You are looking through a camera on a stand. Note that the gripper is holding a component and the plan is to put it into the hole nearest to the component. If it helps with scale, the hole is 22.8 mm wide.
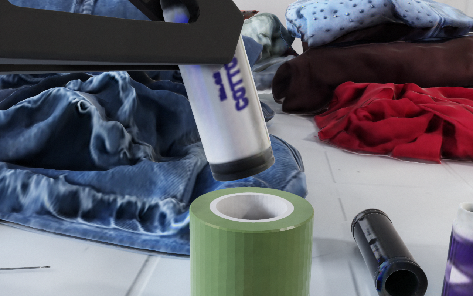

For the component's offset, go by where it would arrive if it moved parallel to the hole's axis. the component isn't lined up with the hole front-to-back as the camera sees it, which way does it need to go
back, away from the camera
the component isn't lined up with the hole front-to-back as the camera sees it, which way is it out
forward, toward the camera
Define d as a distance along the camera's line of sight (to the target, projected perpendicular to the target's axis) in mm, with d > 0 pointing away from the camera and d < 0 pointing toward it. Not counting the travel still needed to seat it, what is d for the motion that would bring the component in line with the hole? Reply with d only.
3
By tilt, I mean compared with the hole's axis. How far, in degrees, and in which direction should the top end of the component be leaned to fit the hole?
16.6° to the right
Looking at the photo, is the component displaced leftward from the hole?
Yes
